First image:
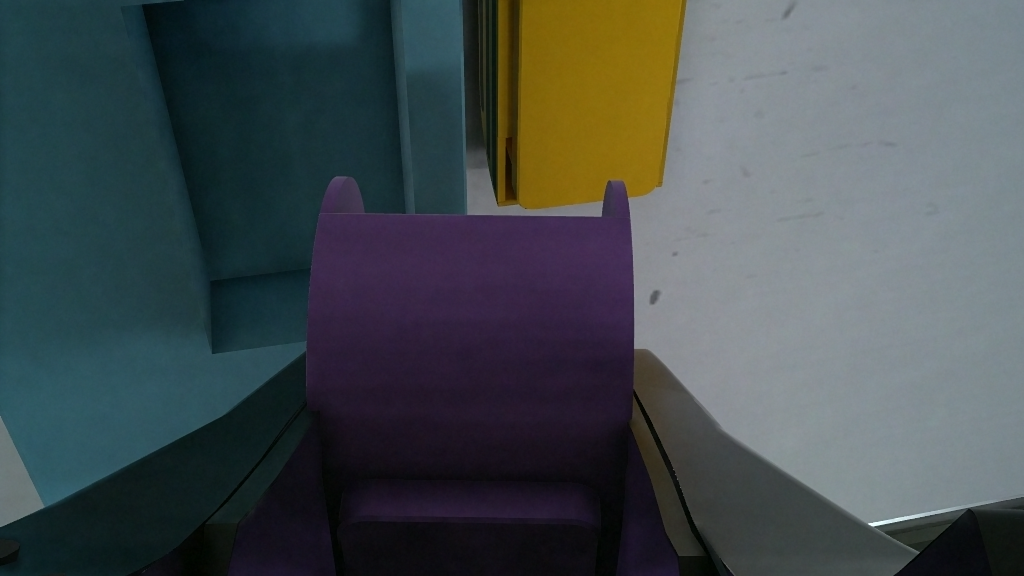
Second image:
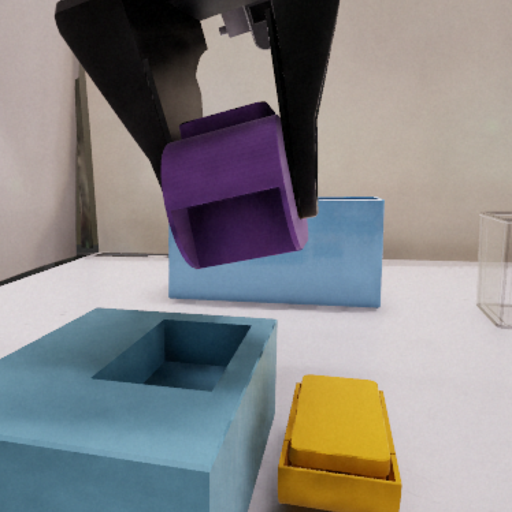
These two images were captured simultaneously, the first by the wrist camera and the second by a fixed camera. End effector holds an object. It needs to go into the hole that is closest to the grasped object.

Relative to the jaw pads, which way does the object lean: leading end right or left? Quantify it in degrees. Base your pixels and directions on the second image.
0°

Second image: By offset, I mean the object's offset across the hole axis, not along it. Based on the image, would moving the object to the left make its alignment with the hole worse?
No

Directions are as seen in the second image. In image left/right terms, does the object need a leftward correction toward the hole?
Yes

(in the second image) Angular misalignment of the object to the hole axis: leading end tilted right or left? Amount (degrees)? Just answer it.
Right, 12°

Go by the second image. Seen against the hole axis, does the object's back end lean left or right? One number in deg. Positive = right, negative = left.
-12

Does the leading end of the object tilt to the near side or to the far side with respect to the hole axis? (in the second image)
Near side

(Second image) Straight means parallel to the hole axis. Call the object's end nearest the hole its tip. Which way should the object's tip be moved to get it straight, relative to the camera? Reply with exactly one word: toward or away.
away

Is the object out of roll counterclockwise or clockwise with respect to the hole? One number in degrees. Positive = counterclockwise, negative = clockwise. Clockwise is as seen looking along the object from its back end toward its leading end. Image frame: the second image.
0

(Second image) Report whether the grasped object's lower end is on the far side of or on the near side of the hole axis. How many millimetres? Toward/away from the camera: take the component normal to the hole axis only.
Near side, 2 mm

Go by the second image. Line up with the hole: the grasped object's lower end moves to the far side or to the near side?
Far side
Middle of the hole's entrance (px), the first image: (294, 189)
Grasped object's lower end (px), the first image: (484, 306)
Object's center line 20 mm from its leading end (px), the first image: (479, 423)
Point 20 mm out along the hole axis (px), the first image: (303, 281)
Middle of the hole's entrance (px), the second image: (182, 348)
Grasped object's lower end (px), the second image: (255, 253)
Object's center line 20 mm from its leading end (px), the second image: (243, 191)
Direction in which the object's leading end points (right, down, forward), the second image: [0.21, 0.97, 0.12]
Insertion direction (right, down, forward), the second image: [0.01, 0.98, 0.20]
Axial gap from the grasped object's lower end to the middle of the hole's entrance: 32 mm
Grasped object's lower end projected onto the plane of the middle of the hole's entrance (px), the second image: (253, 350)
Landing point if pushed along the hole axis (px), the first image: (446, 155)

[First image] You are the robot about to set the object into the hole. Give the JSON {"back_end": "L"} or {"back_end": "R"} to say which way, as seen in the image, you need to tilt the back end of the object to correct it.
{"back_end": "R"}

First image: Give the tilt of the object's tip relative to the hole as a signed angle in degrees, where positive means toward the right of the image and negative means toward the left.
+12°
